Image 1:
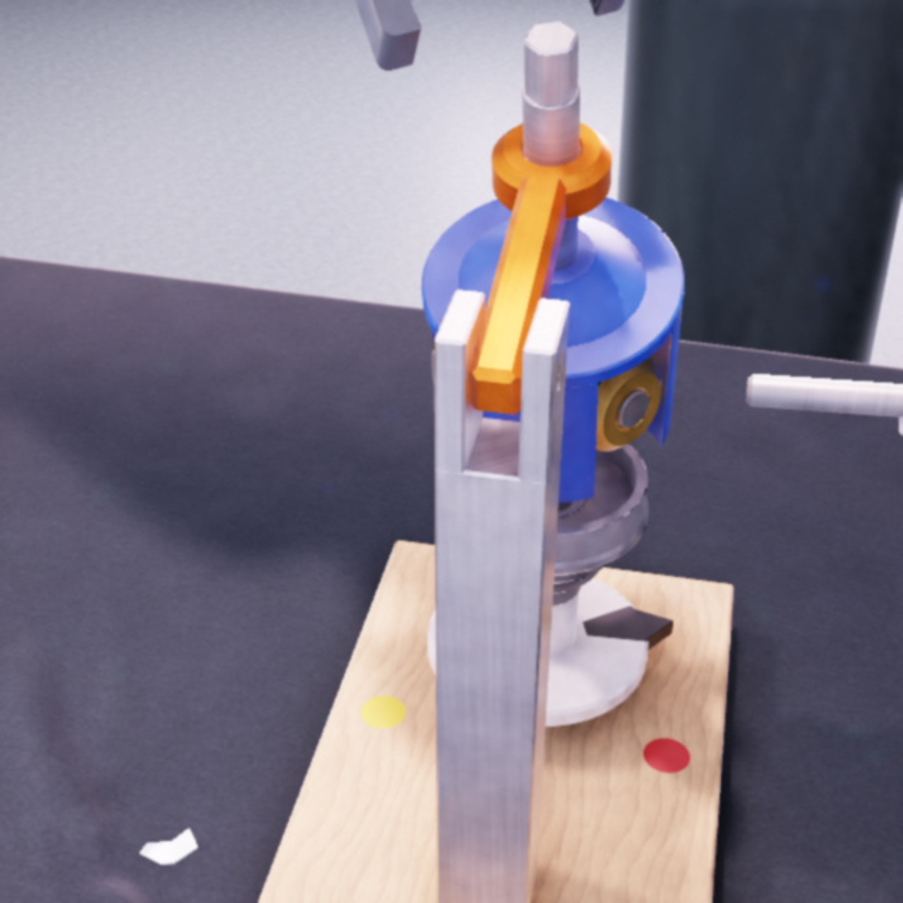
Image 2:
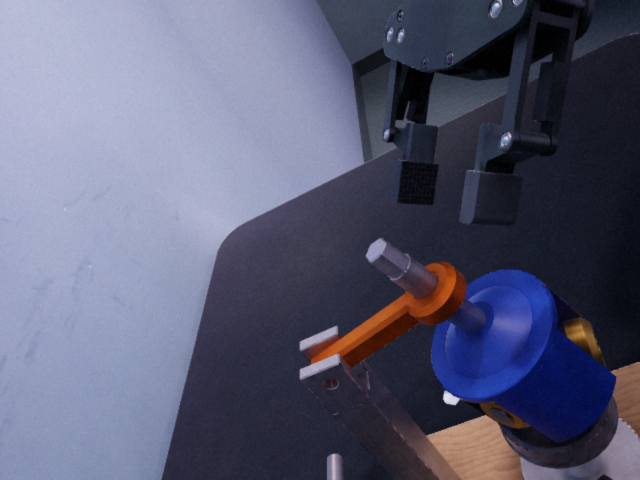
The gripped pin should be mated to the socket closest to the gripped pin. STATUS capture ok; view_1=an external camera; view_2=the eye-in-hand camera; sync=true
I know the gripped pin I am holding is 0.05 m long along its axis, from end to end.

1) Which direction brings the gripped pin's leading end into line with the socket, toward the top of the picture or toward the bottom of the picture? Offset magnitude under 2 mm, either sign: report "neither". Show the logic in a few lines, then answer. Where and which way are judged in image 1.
Leading end at [746, 389], socket at [559, 371]
Gap along the axis ≈ 35.1 mm
Pushed straight in, it lands at [560, 368]
Its miss has a component of 3.5 px toward the top of the picture
Scale that way ≈ 5.27 px/mm
Offset = 3.5 / 5.27 = 0.7 mm
So: neither
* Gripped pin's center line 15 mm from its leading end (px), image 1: [829, 395]
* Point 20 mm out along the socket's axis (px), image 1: [665, 383]
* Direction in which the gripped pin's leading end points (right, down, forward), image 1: [-0.98, -0.08, 0.20]
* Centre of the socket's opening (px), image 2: [330, 384]
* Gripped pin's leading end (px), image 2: [334, 456]
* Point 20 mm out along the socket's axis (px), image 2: [332, 423]
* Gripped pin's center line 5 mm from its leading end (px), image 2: [335, 468]
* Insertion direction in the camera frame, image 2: [-0.02, -0.60, 0.80]
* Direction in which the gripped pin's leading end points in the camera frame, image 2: [0.01, -0.56, 0.83]
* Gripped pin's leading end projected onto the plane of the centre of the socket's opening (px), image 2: [331, 383]

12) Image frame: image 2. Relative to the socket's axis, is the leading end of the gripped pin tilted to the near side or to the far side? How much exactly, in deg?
Far side, 3°

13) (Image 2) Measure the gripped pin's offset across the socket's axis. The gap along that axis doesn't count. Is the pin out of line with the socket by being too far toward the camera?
Yes

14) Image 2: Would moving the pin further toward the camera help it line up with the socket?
No
